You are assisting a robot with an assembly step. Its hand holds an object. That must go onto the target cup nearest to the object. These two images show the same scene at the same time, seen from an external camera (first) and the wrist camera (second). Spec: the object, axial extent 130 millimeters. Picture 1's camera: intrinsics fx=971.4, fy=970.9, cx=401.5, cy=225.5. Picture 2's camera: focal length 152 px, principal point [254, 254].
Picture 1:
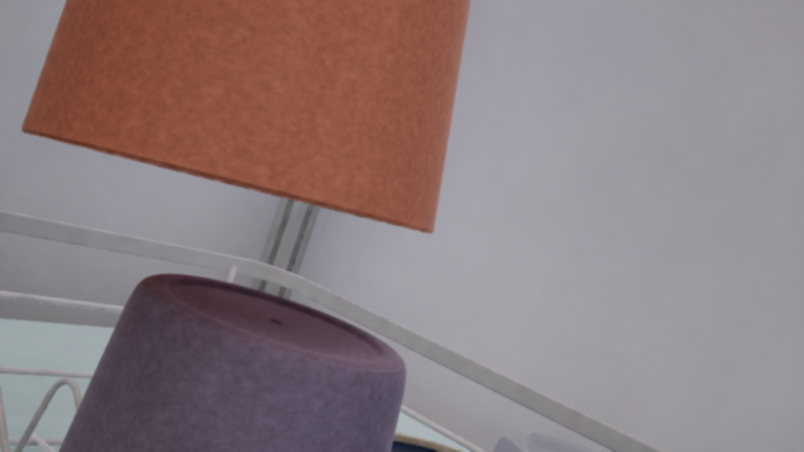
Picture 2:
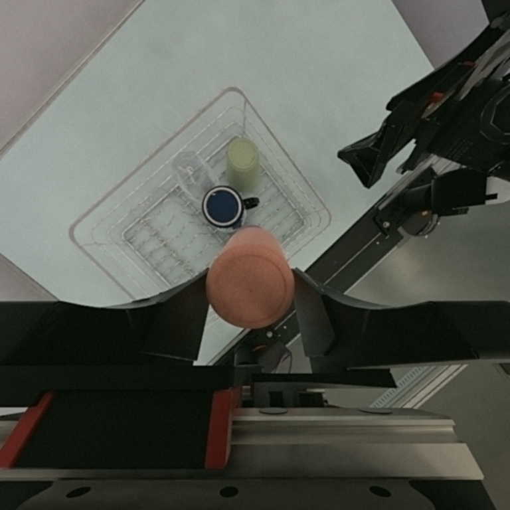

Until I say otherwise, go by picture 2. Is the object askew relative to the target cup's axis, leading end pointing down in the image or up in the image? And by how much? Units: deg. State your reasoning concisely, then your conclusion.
Leading end at [253, 255]
50 mm back along its center line: [252, 263]
If it were straight, that would be at [255, 260]
The difference has a component of 3.0 px down in the image
At about 0.8 px/mm, that's 3.0 / 0.8 = 3.8 mm
Its tail end leans asin(3.8 / 50) = 4° that way, so its leading end points up in the image
So: Up, 4°
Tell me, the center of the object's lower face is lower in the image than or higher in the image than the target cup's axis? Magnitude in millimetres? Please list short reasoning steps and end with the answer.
Leading end at [253, 255], target cup at [253, 243]
Gap along the axis ≈ 23.9 mm
Pushed straight on, it lands at [252, 253]
Its miss has a component of 10.3 px down in the image
Scale that way ≈ 0.58 px/mm
Offset = 10.3 / 0.58 = 17.8 mm
So: Lower, 17.8 mm
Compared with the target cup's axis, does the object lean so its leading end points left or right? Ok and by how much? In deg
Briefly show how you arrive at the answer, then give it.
Leading end at [253, 255]
50 mm back along its center line: [252, 263]
If it were straight, that would be at [255, 260]
The difference has a component of 2.7 px left
At about 0.81 px/mm, that's 2.7 / 0.81 = 3.3 mm
Its tail end leans asin(3.3 / 50) = 4° that way, so its leading end points right
So: Right, 4°
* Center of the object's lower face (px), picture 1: [234, 185]
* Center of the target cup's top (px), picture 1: [277, 317]
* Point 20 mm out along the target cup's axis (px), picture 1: [307, 229]
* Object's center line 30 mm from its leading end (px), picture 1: [268, 48]
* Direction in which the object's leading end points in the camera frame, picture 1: [-0.24, 0.97, 0.00]
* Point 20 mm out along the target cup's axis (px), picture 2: [254, 244]
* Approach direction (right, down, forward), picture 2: [-0.06, -0.11, 0.99]
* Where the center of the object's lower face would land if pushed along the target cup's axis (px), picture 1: [199, 291]
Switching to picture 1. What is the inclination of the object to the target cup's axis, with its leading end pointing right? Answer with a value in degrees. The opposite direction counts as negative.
5
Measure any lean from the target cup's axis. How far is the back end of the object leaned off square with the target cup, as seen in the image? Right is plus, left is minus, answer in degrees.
-5°
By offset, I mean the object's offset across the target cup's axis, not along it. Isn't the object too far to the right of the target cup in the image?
No
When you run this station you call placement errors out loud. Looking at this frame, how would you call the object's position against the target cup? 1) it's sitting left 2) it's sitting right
1
